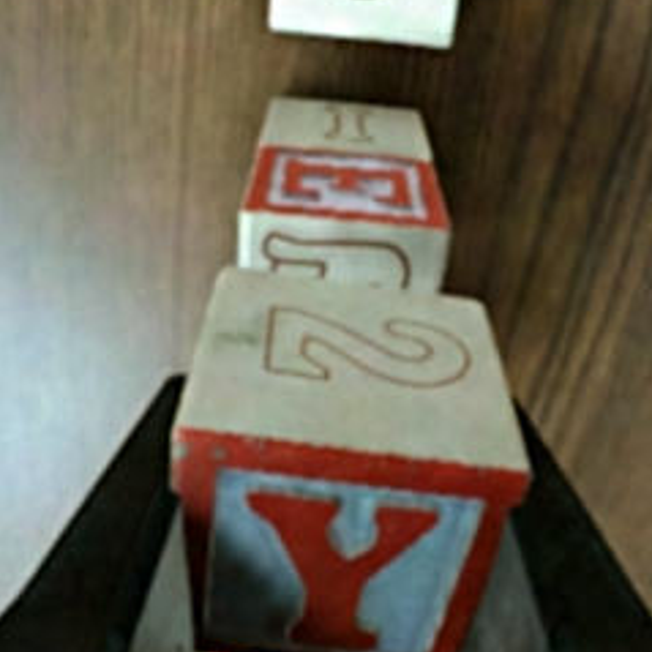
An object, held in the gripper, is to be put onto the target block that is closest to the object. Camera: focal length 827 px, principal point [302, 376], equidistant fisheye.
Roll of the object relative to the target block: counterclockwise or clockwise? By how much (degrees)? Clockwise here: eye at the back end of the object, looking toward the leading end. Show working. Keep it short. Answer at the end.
Across its leading end, its midline runs from [210, 374] to [456, 407]
Matched to the target block, that would run from [209, 380] to [458, 401]
So it's rolled about 3° clockwise
=> 3 deg clockwise
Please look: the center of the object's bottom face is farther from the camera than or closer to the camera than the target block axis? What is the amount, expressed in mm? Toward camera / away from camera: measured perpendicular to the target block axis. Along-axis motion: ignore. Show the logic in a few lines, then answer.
Leading end at [334, 391], target block at [336, 312]
Gap along the axis ≈ 24.1 mm
Pushed straight on, it lands at [336, 294]
Its miss has a component of 18.9 px closer to the camera
Scale that way ≈ 5.99 px/mm
Offset = 18.9 / 5.99 = 3.2 mm
=> 3.2 mm closer
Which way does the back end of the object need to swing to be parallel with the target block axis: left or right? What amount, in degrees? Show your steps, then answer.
Leading end at [334, 391]
20 mm back along its center line: [332, 503]
If it were straight, that would be at [331, 506]
The difference has a component of 0.4 px right
At about 9.96 px/mm, that's 0.4 / 9.96 = 0.0 mm
Its back end leans asin(0.0 / 20) = 0° that way
=> 0 deg
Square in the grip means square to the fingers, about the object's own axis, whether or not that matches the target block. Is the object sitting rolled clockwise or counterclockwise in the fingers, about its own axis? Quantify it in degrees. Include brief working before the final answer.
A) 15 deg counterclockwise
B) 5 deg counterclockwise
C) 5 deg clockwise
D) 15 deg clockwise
Across its leading end, its midline runs from [210, 374] to [456, 407]
Square in the fingers, that would run from [209, 383] to [459, 398]
So it's rolled about 5° clockwise
=> C
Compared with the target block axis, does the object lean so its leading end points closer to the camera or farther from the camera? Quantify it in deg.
1 deg farther
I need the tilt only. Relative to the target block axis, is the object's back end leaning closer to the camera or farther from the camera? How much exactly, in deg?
1 deg closer
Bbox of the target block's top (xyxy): [233, 209, 452, 404]
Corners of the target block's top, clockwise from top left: [240, 209], [452, 229], [419, 404], [233, 388]
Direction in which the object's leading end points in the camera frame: [0.04, -0.55, 0.84]
